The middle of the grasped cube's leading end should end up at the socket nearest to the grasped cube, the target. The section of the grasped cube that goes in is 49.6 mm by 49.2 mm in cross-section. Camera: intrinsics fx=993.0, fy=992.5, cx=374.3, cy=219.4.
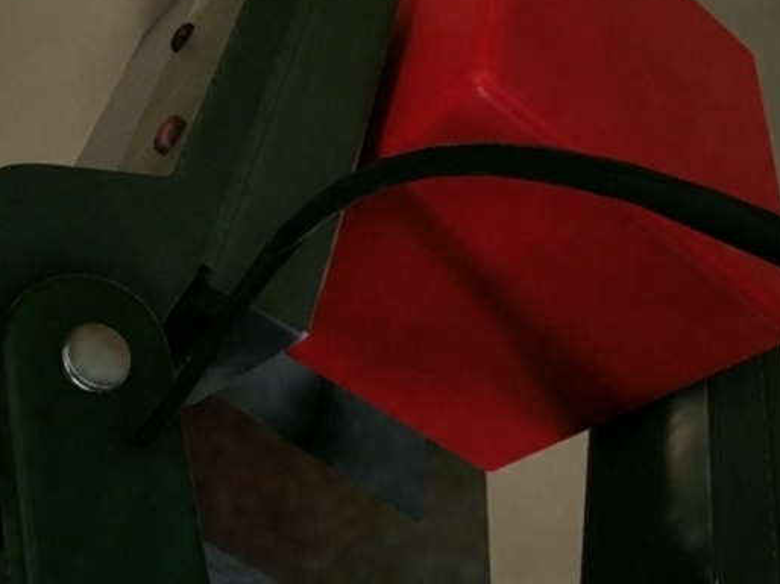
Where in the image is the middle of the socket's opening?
(310, 312)
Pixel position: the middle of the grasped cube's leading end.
(377, 257)
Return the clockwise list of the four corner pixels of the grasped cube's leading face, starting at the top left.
(276, 57), (507, 222), (489, 479), (188, 307)
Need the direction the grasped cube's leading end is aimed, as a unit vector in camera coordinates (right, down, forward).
[-0.62, 0.47, 0.62]
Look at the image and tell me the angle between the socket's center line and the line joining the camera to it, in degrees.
55°
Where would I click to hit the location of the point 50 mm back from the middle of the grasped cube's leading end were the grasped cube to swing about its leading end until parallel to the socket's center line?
(659, 34)
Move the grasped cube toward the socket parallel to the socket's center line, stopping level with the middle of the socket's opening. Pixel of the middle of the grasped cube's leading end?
(299, 319)
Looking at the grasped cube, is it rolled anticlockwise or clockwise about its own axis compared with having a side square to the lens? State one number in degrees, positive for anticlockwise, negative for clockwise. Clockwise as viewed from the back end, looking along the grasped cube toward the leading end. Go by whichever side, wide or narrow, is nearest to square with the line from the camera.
31
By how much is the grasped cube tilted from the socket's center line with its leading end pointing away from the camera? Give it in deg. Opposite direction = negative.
10
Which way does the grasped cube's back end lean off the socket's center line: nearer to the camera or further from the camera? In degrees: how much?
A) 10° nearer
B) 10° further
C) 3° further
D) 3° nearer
A
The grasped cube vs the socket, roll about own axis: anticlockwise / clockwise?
Anticlockwise
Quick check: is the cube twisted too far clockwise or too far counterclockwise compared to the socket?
counterclockwise
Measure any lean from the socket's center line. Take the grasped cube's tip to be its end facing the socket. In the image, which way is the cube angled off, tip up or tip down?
Tip up
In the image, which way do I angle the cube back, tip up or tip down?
Tip down
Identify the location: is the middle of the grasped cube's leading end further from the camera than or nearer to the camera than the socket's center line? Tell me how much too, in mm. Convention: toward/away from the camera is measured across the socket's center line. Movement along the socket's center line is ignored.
Nearer, 3.5 mm
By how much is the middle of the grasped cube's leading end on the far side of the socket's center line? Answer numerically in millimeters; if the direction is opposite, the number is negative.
-3.5
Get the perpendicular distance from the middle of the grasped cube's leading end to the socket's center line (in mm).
3.5 mm
